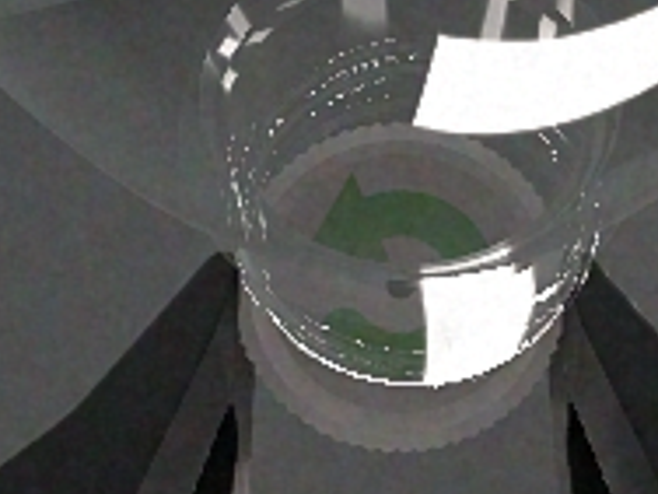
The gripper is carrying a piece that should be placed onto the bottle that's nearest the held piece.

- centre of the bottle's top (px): (414, 231)
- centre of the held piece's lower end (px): (399, 287)
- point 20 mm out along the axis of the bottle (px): (418, 328)
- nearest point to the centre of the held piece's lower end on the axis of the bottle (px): (417, 302)
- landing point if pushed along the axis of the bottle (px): (395, 215)
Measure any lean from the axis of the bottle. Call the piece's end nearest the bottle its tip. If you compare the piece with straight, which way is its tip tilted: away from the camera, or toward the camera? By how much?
Toward the camera, 27 degrees
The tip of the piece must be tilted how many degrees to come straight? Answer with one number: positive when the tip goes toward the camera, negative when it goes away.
-27°
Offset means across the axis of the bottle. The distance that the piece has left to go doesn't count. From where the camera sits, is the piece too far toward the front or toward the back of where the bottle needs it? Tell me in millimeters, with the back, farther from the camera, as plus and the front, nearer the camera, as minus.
+1.6 mm
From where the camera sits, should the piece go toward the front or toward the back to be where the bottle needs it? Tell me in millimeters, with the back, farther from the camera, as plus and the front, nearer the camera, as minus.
-1.6 mm
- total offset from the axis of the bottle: 2.2 mm
